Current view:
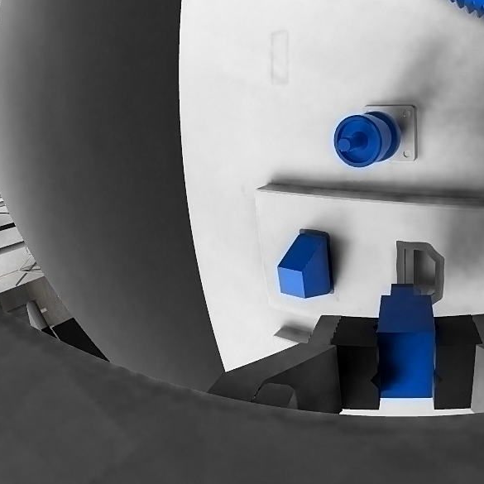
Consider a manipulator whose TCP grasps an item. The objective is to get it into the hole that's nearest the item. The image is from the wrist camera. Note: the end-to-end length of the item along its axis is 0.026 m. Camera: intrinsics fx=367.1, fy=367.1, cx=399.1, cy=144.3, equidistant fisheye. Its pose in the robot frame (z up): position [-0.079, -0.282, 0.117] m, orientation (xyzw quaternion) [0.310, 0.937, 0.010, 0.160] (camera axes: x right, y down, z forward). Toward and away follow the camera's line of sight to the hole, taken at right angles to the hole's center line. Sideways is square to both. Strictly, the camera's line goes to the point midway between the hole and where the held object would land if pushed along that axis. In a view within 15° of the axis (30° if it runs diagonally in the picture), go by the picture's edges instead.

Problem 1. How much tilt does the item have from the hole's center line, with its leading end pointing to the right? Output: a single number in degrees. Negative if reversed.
-15

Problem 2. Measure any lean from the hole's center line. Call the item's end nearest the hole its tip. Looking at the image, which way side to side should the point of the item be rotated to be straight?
Right

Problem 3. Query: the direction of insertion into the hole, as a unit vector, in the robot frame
[0.00, 0.00, -1.00]

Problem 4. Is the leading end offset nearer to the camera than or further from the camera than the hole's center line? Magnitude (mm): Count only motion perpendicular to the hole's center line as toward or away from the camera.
Further, 2.2 mm

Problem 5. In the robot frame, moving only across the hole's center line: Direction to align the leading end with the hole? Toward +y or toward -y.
-y

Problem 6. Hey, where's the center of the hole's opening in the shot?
[419, 276]

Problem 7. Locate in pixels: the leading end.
[406, 308]

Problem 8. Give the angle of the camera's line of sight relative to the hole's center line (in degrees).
31°

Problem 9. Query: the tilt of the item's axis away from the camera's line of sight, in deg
33°

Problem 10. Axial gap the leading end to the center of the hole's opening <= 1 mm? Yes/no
No

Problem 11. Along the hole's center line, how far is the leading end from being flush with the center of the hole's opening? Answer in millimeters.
15.8 mm

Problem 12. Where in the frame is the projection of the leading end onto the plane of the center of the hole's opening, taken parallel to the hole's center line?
[420, 283]
